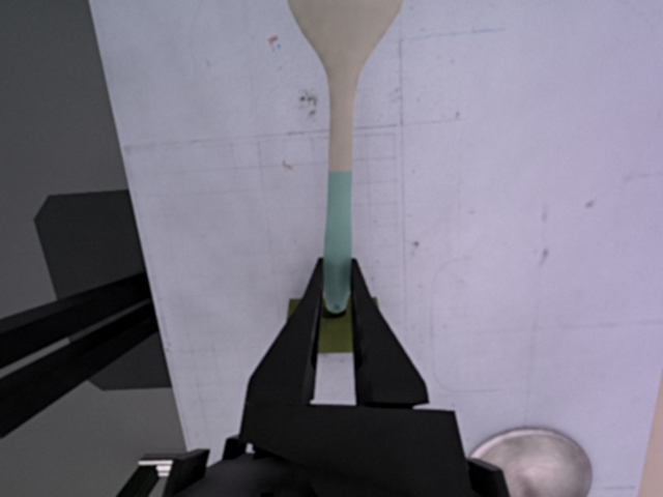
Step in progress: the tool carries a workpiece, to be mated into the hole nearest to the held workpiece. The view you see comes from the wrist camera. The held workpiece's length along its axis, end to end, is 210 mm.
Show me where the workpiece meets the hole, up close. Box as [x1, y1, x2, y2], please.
[260, 240, 390, 370]
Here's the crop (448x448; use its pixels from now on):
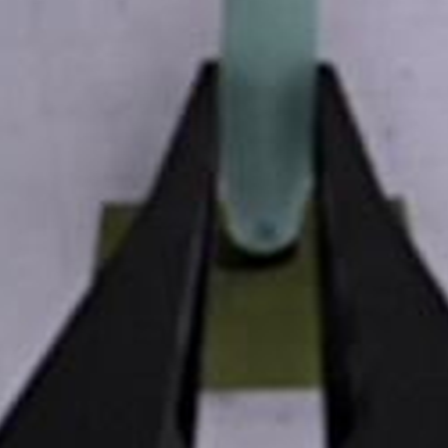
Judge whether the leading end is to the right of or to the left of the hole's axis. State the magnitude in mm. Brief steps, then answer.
Leading end at (262, 247), hole at (248, 249)
Gap along the axis ≈ 6.8 mm
Pushed straight in, it lands at (262, 266)
Its miss has a component of 14.5 px to the right
Scale that way ≈ 4.43 px/mm
Offset = 14.5 / 4.43 = 3.3 mm
Answer: Right, 3.3 mm
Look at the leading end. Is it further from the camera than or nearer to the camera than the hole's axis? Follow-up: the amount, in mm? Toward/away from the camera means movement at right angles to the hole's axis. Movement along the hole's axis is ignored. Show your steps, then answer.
Leading end at (262, 247), hole at (248, 249)
Gap along the axis ≈ 6.8 mm
Pushed straight in, it lands at (262, 266)
Its miss has a component of 16.9 px nearer to the camera
Scale that way ≈ 3.67 px/mm
Offset = 16.9 / 3.67 = 4.6 mm
Answer: Nearer, 4.6 mm
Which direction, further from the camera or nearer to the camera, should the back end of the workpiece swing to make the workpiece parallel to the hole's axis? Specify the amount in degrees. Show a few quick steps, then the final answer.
If it were straight, the workpiece would be seen about 38° from end-on
It's seen about 37° from end-on
Its back end leans 38 - 37 = 1° nearer to the camera, so its leading end points further from the camera
Answer: Further, 1°
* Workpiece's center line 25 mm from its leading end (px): (265, 169)
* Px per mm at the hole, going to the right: 4.4
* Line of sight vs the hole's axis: 38°
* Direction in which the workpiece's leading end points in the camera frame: [-0.01, 0.79, 0.61]
